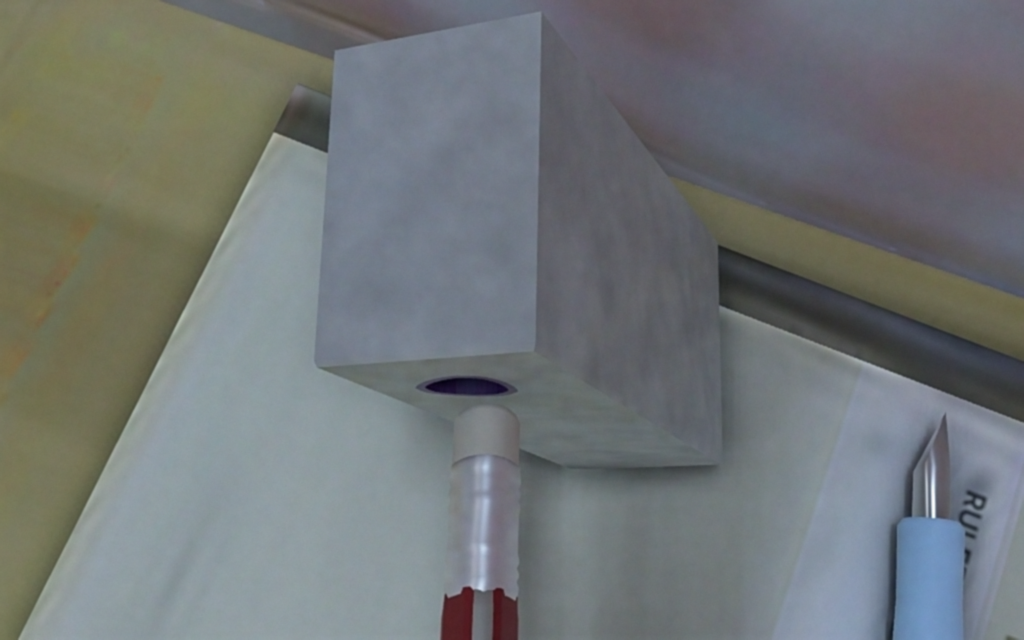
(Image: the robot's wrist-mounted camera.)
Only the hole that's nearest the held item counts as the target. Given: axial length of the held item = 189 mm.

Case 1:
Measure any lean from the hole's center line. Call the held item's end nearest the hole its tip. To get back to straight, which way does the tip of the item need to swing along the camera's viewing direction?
Toward the camera
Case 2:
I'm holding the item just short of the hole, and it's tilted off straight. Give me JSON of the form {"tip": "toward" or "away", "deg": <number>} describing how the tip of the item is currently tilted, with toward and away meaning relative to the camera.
{"tip": "away", "deg": 12}
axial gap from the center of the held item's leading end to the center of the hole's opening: 2.7 mm
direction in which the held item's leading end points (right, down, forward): [0.02, -0.89, 0.45]
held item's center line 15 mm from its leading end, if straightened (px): [483, 562]
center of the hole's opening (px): [467, 387]
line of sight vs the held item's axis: 67°
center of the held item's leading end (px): [487, 413]
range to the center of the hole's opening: 12.4 cm
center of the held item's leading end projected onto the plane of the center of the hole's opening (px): [488, 387]
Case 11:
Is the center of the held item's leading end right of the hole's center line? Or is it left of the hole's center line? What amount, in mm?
right, 2.2 mm
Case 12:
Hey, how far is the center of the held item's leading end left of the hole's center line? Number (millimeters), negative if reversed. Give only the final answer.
-2.2
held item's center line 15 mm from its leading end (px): [482, 556]
